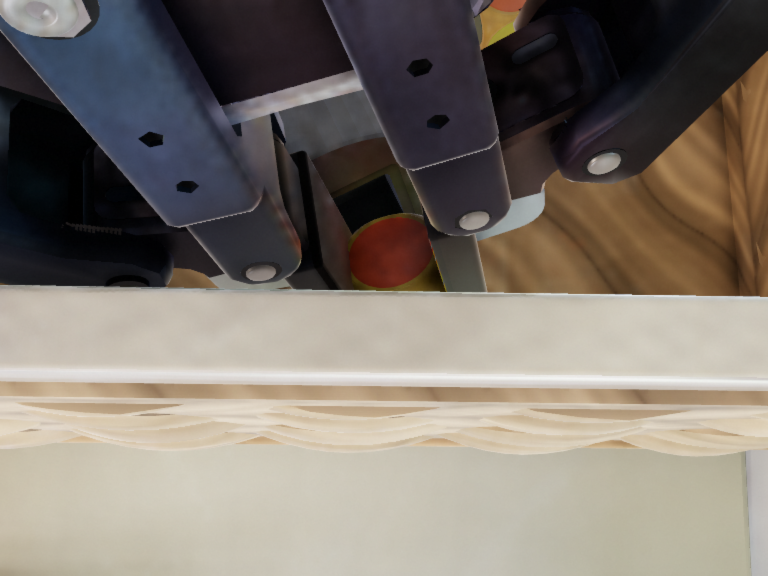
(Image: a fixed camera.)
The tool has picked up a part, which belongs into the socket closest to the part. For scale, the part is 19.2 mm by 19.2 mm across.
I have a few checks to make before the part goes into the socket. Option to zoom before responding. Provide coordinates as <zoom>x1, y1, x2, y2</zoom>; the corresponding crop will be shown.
<zoom>200, 120, 500, 420</zoom>
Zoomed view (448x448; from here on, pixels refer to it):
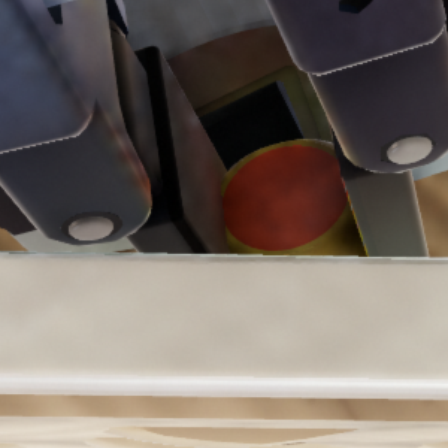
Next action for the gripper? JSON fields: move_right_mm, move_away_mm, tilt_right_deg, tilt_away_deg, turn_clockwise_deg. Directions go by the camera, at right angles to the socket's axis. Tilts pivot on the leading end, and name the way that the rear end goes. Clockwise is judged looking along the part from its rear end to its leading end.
{"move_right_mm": -5.7, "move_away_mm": -1.8, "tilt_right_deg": 13, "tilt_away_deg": 12, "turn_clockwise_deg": -1}
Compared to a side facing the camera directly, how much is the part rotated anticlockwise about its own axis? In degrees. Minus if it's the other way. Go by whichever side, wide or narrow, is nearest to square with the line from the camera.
+8
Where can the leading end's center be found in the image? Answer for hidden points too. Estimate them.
(293, 185)
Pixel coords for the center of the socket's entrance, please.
(229, 148)
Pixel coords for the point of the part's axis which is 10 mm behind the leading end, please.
(302, 242)
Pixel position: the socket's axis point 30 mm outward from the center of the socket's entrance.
(314, 332)
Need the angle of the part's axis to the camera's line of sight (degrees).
50
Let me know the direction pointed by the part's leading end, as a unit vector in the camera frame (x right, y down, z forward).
[-0.12, -0.79, 0.60]
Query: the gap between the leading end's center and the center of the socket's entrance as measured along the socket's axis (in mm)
8.5
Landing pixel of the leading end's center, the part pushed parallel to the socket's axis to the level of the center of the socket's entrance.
(270, 137)
